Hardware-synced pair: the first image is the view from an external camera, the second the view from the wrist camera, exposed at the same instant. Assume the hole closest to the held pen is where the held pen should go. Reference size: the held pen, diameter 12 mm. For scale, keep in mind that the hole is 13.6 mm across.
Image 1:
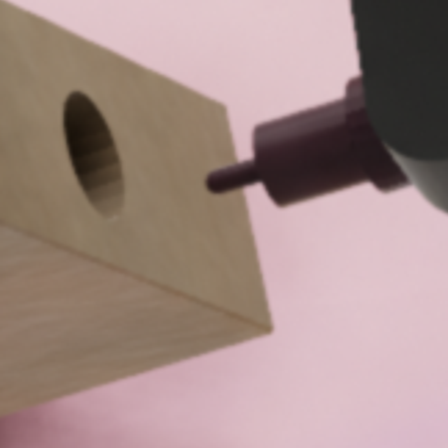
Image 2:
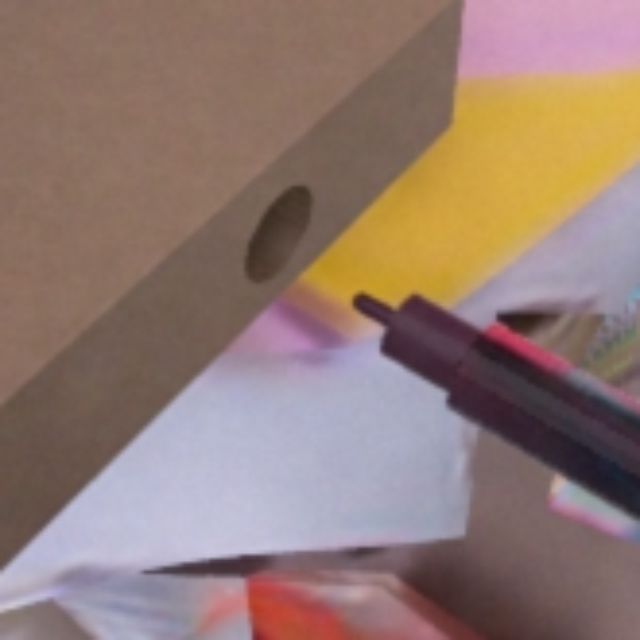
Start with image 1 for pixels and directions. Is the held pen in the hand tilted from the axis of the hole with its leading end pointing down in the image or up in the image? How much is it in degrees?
0°
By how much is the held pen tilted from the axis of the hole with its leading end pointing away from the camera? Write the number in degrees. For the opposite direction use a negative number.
0
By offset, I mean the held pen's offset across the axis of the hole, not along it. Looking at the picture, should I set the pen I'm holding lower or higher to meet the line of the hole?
higher
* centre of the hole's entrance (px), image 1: (94, 155)
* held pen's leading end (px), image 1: (206, 185)
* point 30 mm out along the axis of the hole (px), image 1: (365, 68)
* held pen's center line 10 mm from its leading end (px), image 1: (297, 157)
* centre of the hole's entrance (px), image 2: (279, 234)
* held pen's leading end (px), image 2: (353, 297)
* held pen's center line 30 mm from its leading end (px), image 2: (559, 415)
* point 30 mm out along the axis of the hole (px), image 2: (483, 347)
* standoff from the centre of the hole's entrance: 10.5 mm
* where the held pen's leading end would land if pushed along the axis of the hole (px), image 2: (286, 260)
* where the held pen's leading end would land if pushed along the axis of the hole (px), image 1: (112, 215)
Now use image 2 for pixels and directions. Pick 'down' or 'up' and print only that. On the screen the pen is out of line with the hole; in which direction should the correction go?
up
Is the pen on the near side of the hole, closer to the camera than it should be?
No
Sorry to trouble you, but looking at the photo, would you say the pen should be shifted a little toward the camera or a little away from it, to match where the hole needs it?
toward
